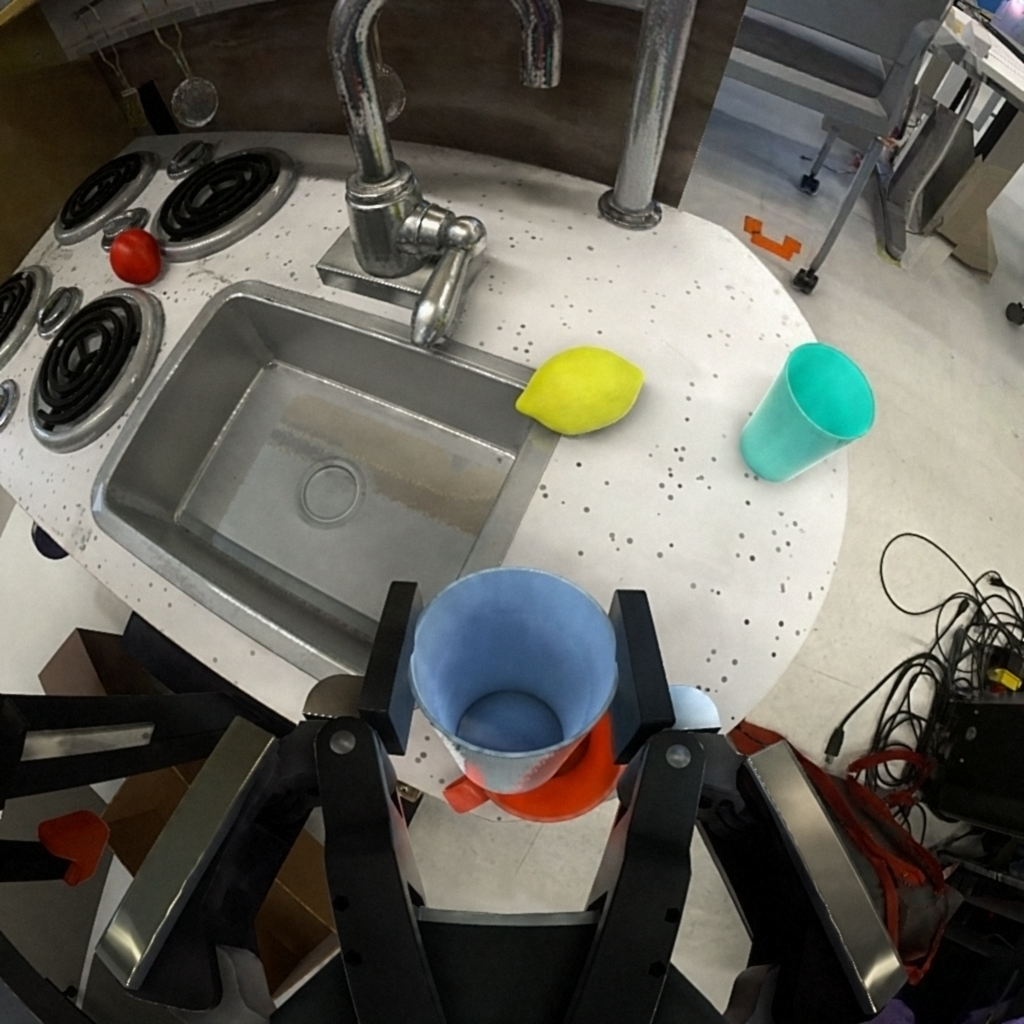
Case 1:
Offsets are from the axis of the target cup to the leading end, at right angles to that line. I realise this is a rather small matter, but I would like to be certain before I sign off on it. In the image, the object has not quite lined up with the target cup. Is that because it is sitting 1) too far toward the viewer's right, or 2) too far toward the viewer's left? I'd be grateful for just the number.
2

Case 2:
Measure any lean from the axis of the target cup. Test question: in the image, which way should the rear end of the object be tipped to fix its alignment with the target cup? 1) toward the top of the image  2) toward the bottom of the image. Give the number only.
2

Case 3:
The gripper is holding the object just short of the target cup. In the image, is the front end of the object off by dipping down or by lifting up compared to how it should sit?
down

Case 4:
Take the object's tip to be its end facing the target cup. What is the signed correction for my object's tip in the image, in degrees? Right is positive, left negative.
2°

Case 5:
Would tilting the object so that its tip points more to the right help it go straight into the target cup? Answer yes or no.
yes

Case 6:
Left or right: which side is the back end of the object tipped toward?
Right

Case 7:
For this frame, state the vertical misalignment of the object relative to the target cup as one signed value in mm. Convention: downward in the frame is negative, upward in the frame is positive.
+5.3 mm
